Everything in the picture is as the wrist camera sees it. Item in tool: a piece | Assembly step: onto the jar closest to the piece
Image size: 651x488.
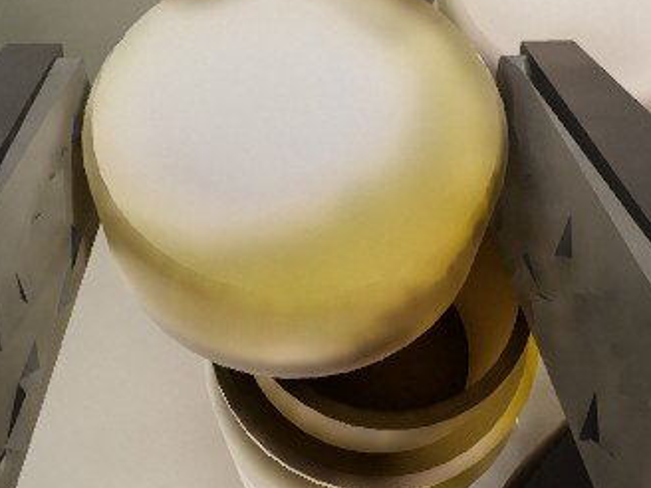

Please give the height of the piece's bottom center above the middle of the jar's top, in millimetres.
3 mm
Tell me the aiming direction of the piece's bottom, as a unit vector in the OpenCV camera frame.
[-0.03, 0.55, 0.84]
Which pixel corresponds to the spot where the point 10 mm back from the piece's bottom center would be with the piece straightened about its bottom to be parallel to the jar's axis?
(293, 145)
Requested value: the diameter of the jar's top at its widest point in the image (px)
308 px
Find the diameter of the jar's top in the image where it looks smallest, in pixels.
285 px
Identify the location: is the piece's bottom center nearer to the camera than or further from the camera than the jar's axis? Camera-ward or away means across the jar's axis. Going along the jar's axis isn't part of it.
further
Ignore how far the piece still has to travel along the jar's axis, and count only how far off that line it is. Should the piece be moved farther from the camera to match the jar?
No
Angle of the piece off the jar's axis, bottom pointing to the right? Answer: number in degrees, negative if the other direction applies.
0
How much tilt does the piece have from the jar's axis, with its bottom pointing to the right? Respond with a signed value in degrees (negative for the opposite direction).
0
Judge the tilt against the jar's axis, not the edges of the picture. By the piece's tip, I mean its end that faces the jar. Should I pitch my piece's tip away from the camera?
Yes.
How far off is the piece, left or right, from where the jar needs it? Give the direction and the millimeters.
8 mm left
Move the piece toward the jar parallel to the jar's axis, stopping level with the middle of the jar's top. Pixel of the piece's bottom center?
(294, 214)
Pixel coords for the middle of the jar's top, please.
(383, 272)
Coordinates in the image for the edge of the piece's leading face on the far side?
(315, 60)
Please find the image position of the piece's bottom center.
(294, 202)
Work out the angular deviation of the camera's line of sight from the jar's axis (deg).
22°
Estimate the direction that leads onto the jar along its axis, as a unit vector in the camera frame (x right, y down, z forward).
[-0.01, 0.49, 0.87]
